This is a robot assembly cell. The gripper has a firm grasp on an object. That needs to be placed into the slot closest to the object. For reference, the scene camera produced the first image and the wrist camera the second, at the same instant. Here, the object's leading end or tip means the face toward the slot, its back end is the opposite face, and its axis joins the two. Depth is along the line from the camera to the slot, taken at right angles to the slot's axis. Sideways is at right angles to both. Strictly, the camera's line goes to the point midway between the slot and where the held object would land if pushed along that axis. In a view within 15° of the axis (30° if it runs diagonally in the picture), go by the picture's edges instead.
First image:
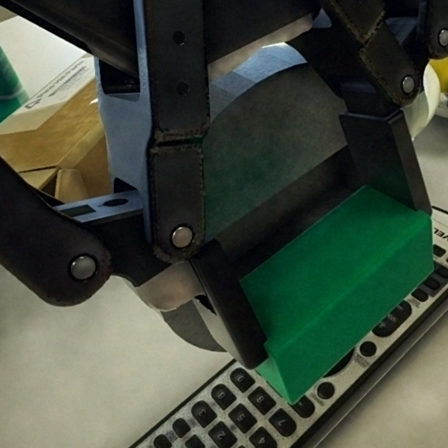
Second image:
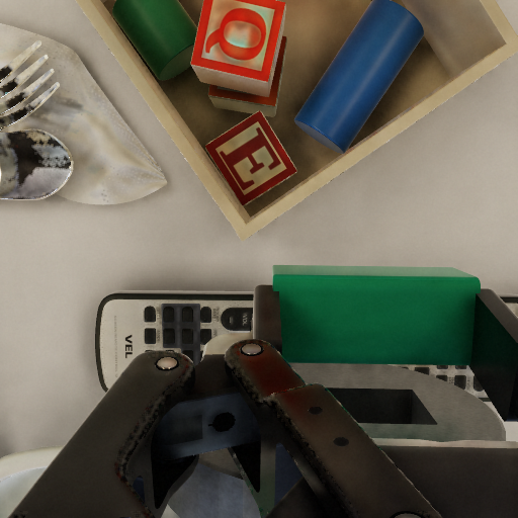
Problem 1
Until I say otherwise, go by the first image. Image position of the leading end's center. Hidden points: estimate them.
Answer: (303, 262)

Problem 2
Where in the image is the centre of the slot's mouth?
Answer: (299, 216)

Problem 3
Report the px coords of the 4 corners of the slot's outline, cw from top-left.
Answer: (209, 238), (360, 135), (367, 198), (233, 301)

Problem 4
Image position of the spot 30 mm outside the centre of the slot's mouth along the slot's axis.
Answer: (362, 259)

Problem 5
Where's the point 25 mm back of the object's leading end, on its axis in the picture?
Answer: (361, 305)

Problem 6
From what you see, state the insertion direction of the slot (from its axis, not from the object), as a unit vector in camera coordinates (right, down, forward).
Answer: [-0.69, -0.39, 0.61]

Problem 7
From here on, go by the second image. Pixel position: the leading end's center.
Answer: (365, 353)

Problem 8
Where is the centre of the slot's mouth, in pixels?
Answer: (324, 403)

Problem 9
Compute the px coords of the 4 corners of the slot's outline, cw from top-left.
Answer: (229, 385), (412, 389), (438, 424), (221, 420)

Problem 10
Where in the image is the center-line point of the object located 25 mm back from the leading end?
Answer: (368, 276)

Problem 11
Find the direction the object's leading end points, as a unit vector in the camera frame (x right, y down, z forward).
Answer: [-0.01, 0.99, 0.12]

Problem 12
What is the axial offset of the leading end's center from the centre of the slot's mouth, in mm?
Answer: 17 mm

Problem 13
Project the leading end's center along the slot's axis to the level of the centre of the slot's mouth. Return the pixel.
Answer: (364, 404)

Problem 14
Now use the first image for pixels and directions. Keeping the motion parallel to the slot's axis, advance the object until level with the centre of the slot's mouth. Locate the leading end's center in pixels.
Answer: (270, 236)

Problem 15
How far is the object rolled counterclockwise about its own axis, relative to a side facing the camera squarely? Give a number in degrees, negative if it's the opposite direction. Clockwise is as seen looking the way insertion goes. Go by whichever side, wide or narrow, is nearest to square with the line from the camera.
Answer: -25.3

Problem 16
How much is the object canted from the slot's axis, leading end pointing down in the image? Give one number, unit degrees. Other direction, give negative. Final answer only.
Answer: 0.4

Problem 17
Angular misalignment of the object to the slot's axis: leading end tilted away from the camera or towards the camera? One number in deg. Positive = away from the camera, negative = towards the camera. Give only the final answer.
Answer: 0.7

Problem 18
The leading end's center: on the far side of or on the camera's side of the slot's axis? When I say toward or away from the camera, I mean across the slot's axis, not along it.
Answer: Camera's side

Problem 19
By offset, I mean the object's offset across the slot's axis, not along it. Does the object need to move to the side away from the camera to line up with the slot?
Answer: Yes
